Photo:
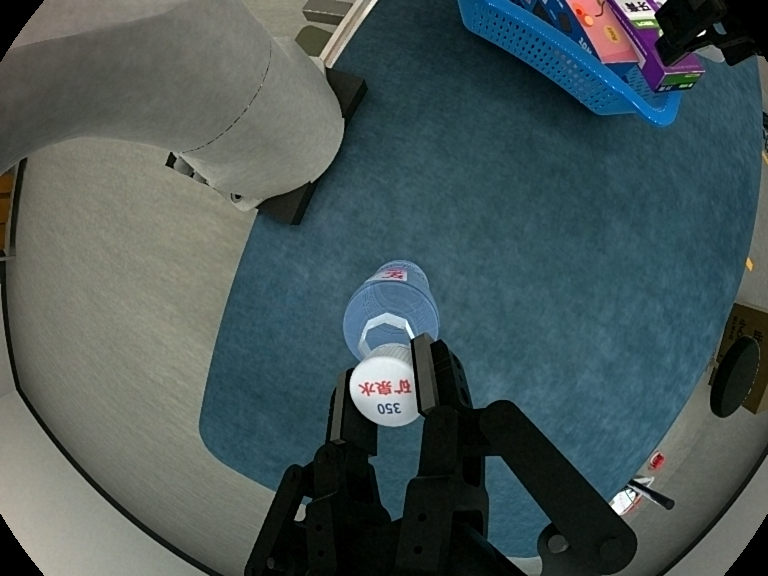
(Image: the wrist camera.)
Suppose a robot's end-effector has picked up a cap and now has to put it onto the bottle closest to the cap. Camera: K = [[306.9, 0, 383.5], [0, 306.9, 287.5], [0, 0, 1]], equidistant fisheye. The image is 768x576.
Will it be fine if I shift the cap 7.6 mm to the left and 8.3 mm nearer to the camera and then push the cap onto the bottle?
Not yet. Swing the cap's rear end 13 degrees to the right, pivoting on its leading end. Then make that move, and push it straight on.
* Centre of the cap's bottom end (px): (397, 377)
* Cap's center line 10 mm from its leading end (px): (390, 387)
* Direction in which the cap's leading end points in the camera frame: [0.31, -0.15, 0.94]
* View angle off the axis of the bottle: 21 degrees
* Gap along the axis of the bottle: 13.5 mm
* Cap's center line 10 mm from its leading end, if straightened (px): (395, 387)
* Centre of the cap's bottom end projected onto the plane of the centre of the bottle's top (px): (398, 365)
